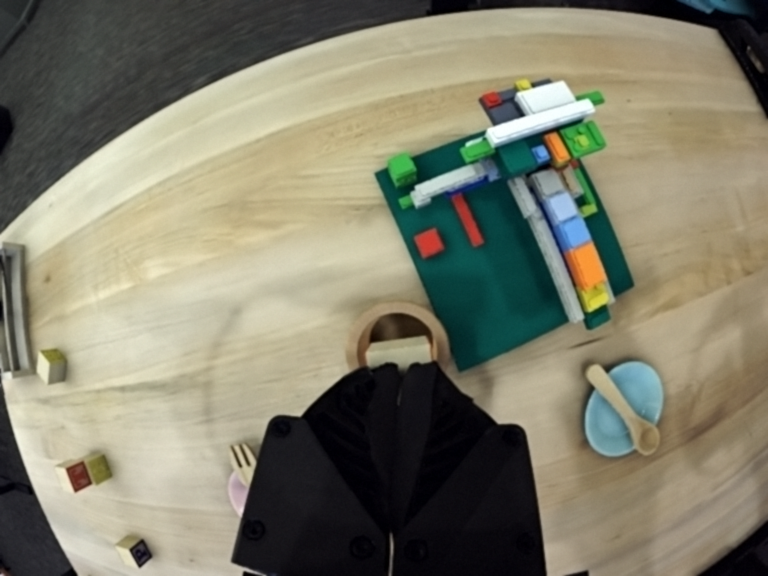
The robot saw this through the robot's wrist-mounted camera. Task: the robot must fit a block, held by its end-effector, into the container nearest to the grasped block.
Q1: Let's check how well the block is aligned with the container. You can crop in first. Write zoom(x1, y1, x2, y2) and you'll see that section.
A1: zoom(310, 260, 510, 460)
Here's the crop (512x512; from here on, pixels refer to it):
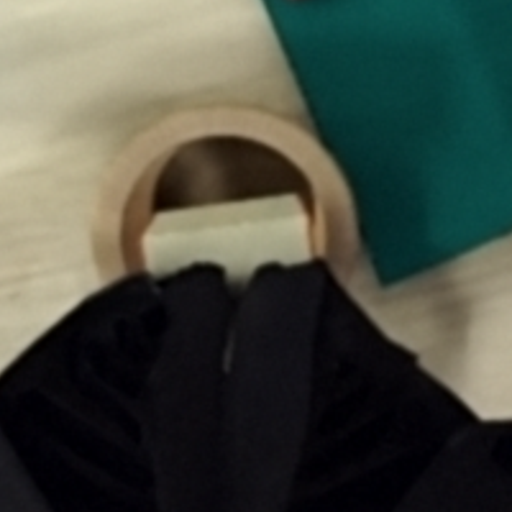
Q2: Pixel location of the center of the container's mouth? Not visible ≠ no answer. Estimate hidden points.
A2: x=223, y=237
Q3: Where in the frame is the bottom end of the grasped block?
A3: x=236, y=271
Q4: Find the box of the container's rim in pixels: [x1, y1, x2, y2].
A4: [121, 134, 325, 335]
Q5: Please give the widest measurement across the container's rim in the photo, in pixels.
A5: 205
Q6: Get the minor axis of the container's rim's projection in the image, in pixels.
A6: 200
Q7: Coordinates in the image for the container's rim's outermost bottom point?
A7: x=222, y=337
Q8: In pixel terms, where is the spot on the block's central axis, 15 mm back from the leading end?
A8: x=235, y=288
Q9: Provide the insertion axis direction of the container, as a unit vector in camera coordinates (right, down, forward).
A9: [0.09, 0.03, 1.00]
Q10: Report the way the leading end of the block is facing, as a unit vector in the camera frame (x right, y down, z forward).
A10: [0.06, 0.01, 1.00]
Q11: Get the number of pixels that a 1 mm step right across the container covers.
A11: 4.6
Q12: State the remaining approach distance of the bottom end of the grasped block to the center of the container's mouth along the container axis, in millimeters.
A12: Hard to tell from nearly end-on: probably 0 to 20 mm. A look from the side would help.
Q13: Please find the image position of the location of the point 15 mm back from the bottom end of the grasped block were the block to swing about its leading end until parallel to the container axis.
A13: x=232, y=286
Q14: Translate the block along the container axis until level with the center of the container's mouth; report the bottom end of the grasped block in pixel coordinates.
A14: x=237, y=264
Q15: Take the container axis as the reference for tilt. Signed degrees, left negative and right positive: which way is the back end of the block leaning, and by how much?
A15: +2°
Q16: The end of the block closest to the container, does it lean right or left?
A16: It leans left.
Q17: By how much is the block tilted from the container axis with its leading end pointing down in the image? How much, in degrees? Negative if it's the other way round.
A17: -2
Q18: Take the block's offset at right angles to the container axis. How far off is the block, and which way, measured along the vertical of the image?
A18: 5.8 mm toward the bottom
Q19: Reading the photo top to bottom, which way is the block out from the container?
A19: Toward the bottom
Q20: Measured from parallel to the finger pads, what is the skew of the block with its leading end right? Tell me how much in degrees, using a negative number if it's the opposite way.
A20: 0
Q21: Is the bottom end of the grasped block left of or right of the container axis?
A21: Right
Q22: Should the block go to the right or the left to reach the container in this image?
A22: The left
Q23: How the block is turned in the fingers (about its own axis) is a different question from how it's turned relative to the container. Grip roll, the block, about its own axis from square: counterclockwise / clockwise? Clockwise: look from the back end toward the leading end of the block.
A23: Counterclockwise
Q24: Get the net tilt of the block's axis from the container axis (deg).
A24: 3
